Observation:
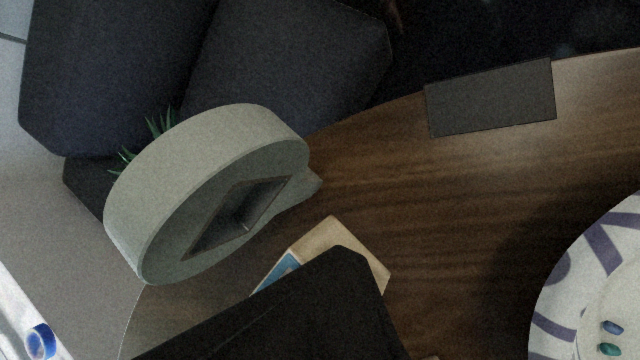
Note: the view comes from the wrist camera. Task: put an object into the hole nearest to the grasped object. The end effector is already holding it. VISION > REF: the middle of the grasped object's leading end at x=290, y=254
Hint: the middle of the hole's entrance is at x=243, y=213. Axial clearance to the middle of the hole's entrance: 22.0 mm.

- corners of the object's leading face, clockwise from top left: x=283, y=250, x=331, y=212, x=294, y=256, x=242, y=302
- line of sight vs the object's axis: 85 degrees
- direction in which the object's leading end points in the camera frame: [-0.71, -0.67, 0.21]
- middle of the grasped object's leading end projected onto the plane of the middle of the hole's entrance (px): x=249, y=210
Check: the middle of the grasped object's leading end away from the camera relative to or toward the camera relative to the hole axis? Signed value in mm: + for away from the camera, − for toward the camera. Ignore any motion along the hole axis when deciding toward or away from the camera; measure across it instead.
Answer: 2.0
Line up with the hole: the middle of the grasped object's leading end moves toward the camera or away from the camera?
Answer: toward
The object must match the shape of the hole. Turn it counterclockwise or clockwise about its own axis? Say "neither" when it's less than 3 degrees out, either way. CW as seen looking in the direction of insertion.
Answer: clockwise
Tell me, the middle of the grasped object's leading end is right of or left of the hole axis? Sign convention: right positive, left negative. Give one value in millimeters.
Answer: 2.2
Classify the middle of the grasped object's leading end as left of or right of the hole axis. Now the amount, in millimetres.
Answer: right, 2.2 mm
